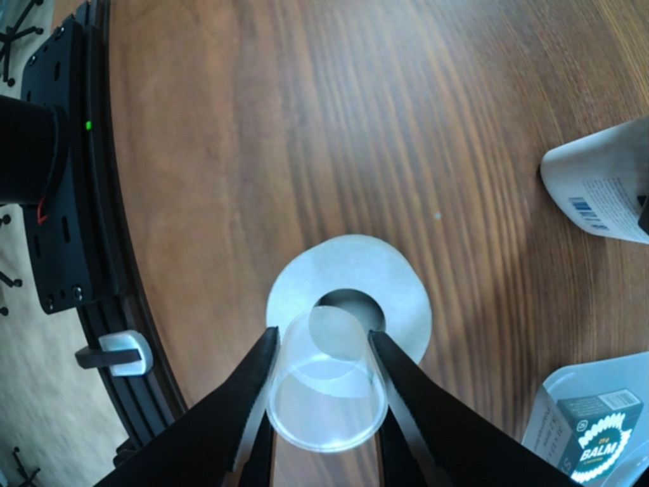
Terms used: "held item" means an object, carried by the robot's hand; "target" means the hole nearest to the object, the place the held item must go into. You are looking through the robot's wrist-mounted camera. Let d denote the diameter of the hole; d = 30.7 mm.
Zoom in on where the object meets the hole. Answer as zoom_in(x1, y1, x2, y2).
zoom_in(230, 260, 410, 440)
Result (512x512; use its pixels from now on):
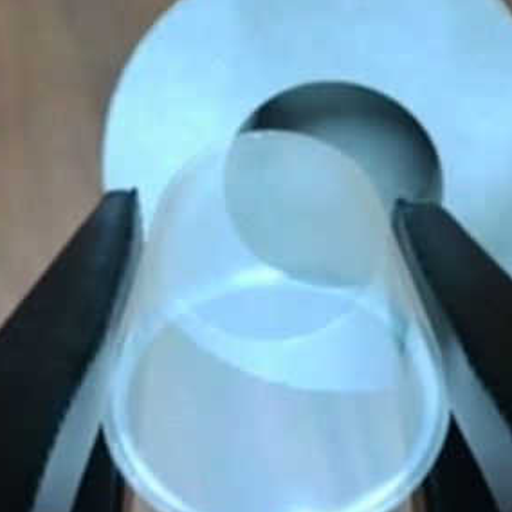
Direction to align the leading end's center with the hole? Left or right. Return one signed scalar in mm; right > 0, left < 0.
5.3
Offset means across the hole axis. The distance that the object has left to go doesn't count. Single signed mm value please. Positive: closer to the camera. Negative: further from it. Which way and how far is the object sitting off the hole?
-4.7
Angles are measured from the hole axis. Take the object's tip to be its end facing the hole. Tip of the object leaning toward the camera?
No
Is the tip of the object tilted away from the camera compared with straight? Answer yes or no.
yes
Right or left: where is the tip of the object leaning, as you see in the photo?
left
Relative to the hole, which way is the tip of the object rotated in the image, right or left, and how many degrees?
Left, 9.1 degrees
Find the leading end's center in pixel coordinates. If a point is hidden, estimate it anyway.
(270, 243)
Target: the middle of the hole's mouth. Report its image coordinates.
(332, 188)
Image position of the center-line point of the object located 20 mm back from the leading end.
(272, 312)
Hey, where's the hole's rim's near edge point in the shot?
(368, 86)
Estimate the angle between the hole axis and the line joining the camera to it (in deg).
20.2
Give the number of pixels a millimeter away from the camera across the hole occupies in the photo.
6.7
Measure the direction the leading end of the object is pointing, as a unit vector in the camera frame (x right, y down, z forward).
[-0.01, -0.07, 1.00]
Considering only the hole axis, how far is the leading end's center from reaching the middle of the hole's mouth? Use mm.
13.8 mm
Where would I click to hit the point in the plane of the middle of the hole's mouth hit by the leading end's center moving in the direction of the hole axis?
(285, 205)
